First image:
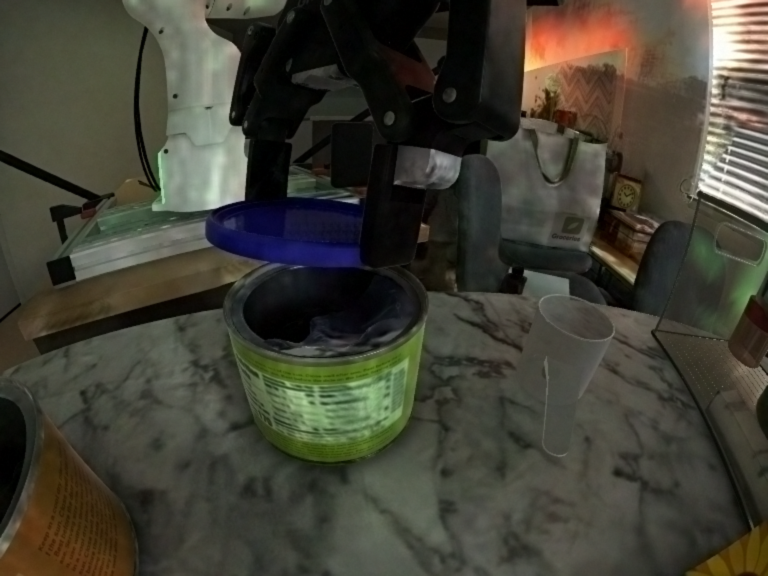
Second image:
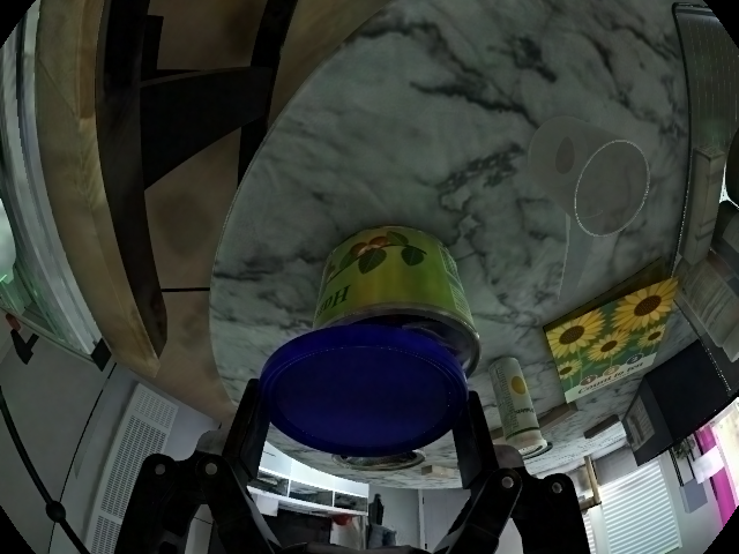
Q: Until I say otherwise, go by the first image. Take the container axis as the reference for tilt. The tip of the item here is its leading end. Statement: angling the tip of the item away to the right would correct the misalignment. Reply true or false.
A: true

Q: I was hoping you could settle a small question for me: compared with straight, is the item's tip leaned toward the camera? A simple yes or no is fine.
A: Yes

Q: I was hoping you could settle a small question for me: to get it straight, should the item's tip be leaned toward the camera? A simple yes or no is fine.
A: No

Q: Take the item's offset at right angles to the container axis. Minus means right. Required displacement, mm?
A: -4.9 mm

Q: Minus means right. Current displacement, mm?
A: 4.9 mm

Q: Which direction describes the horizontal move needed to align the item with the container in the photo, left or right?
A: Right

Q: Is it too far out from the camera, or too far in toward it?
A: Too far out from the camera, 14.8 mm.
